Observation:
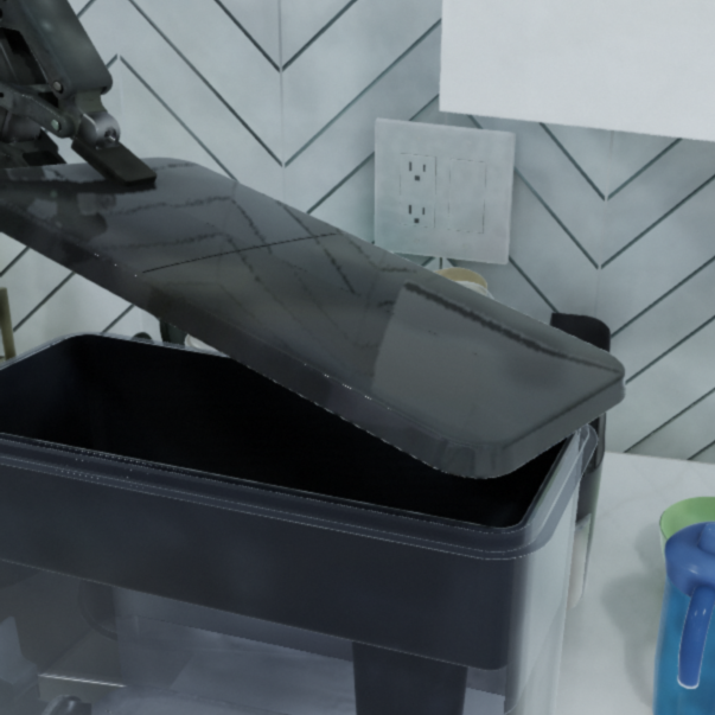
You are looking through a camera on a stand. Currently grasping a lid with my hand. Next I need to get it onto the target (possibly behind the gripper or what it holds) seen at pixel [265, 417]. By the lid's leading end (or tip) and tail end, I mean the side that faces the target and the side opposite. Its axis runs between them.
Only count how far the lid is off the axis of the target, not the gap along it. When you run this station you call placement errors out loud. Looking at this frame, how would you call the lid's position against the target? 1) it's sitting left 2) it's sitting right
2
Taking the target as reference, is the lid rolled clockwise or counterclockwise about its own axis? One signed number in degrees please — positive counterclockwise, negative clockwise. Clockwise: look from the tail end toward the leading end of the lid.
-16
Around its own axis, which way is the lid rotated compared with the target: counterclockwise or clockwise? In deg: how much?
Clockwise, 16 degrees
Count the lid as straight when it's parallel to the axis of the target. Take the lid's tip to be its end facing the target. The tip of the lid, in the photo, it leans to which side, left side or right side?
left
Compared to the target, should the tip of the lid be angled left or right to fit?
Right.
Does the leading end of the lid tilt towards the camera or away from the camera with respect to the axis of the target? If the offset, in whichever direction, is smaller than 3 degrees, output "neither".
Away
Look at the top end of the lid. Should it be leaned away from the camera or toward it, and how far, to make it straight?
Away from the camera, 4 degrees
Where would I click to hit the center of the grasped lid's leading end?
(292, 295)
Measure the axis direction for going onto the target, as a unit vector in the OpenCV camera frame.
[-0.09, 0.93, 0.37]
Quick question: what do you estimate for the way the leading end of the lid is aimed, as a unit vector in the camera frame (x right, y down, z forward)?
[-0.26, 0.89, 0.38]
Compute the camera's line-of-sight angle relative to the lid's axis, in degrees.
67 degrees
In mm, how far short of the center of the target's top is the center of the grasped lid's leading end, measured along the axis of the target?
60.9 mm
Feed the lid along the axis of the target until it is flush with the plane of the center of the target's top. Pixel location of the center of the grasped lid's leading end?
(295, 416)
